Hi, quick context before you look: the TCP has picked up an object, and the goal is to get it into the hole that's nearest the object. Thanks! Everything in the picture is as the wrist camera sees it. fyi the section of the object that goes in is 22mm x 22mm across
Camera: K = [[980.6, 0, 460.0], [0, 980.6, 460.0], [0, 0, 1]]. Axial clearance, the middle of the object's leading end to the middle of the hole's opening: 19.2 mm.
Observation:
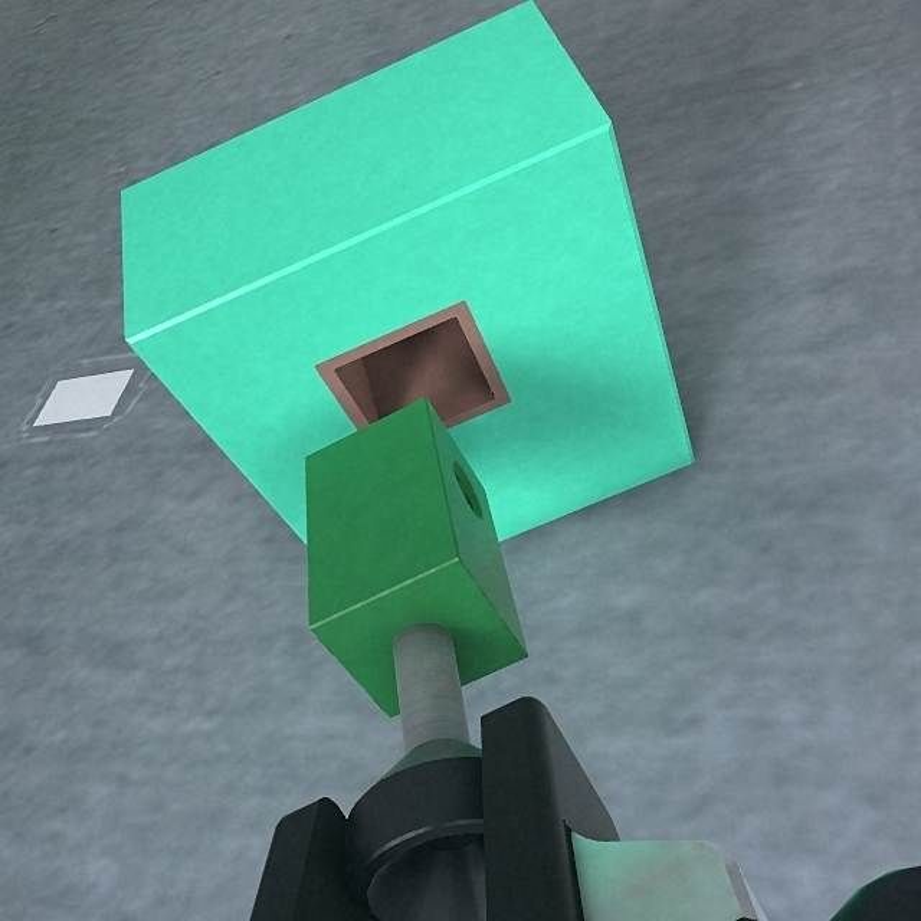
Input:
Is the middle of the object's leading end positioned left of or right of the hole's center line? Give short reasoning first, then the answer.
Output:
Leading end at [397, 473], hole at [418, 384]
Gap along the axis ≈ 19.2 mm
Pushed straight in, it lands at [376, 392]
Its miss has a component of 42.5 px left
Scale that way ≈ 5.65 px/mm
Offset = 42.5 / 5.65 = 7.5 mm
Answer: Left
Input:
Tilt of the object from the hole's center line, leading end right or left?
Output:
Right
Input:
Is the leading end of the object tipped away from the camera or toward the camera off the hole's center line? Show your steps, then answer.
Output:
If it were straight, the object would be seen about 50° from end-on
It's seen about 37° from end-on
Its tail end leans 50 - 37 = 13° toward the camera, so its leading end points away from the camera
Answer: Away
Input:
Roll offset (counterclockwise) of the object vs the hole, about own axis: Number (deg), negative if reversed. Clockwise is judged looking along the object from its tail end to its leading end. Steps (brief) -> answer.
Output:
Across its leading end, its midline runs from [339, 502] to [456, 444]
Matched to the hole, that would run from [336, 498] to [459, 448]
So it's rolled about 5° counterclockwise
Answer: 5
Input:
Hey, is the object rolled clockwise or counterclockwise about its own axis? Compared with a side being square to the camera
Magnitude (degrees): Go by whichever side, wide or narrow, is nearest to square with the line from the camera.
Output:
Counterclockwise, 22°
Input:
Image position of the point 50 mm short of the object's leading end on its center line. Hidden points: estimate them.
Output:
[433, 715]
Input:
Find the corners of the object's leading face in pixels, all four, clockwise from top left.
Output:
[303, 456], [425, 395], [485, 489], [371, 544]
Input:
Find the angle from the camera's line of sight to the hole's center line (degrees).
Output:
45°
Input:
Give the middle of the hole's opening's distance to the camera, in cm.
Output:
17.5 cm
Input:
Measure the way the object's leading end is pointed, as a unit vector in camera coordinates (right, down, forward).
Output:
[-0.14, -0.59, 0.80]
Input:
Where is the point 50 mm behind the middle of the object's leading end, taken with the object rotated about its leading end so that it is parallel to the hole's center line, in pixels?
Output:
[471, 755]
